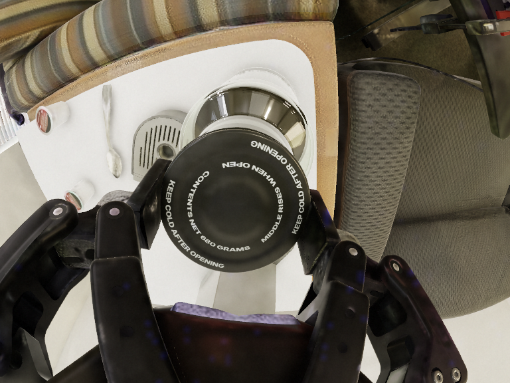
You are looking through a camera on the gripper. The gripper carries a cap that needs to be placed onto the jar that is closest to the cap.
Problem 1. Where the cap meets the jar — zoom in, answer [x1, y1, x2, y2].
[120, 60, 380, 320]
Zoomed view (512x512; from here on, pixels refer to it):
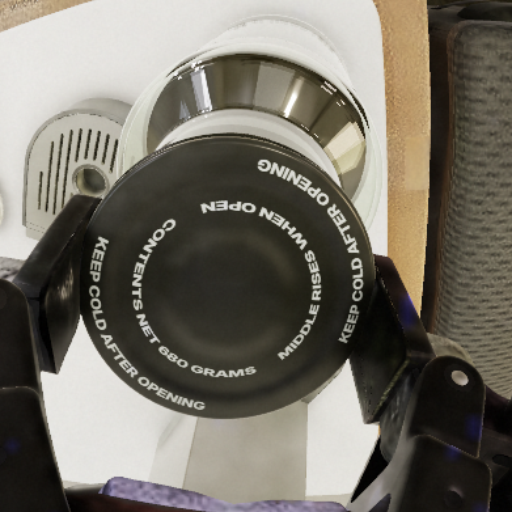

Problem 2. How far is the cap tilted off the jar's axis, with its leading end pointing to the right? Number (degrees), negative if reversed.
-6

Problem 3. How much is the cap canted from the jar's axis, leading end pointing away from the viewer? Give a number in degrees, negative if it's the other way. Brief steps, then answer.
Leading end at (225, 281)
10 mm back along its center line: (227, 297)
If it were straight, that would be at (219, 309)
The difference has a component of 11.6 px toward the viewer
At about 3.54 px/mm, that's 11.6 / 3.54 = 3.3 mm
Its rear end leans asin(3.3 / 10) = 19° that way, so its leading end points away from the viewer
Answer: 19
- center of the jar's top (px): (234, 231)
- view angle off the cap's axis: 20°
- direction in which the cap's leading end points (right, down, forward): [-0.11, -0.29, 0.95]
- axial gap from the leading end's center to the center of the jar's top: 21.5 mm
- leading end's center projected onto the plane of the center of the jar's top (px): (237, 233)
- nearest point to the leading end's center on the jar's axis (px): (223, 279)
